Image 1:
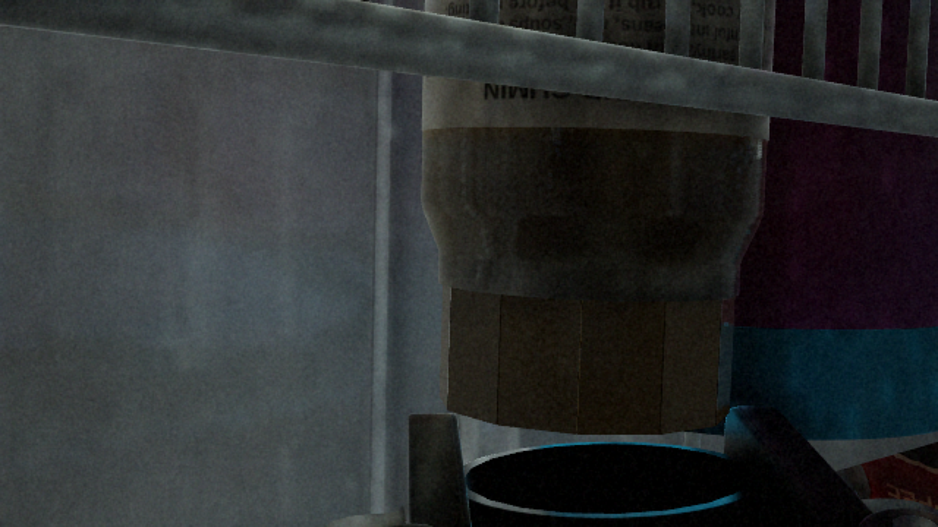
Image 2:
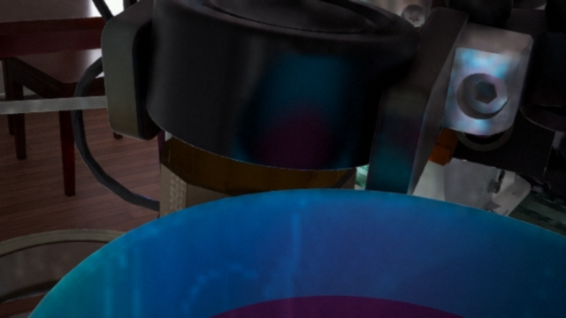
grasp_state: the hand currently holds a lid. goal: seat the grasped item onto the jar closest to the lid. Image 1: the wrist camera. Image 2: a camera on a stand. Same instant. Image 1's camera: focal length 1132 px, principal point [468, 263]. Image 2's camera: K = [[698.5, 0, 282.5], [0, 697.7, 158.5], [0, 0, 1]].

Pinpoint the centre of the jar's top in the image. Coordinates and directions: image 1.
[583, 405]

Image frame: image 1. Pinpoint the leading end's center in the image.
[604, 474]

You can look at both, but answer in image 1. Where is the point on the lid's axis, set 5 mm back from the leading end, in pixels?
[605, 509]

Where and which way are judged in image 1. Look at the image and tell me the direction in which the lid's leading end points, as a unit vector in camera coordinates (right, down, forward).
[-0.04, -1.00, -0.06]

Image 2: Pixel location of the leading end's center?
[272, 116]

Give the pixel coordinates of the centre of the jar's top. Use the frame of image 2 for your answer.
[259, 155]

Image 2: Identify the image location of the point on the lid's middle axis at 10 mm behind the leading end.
[281, 62]

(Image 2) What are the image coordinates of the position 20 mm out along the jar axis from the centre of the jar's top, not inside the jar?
[267, 54]

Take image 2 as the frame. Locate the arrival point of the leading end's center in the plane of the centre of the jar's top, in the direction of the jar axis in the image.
[268, 175]

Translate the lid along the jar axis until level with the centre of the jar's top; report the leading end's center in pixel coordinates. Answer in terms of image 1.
[608, 394]

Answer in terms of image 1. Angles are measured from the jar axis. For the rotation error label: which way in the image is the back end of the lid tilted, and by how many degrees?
Right, 4°

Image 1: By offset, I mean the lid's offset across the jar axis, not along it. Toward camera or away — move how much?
8 mm toward the camera.

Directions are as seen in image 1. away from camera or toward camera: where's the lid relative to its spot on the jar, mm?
away from camera, 8 mm

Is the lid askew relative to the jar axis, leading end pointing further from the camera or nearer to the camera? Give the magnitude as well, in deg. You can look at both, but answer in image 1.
Further, 1°

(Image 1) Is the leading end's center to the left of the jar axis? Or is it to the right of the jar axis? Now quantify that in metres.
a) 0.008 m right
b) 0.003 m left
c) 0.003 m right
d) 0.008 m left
c

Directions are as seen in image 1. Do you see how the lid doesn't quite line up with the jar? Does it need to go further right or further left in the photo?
It needs to go further left.

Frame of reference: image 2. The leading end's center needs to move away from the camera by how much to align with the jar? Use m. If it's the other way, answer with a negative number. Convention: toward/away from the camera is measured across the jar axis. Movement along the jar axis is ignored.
0.009
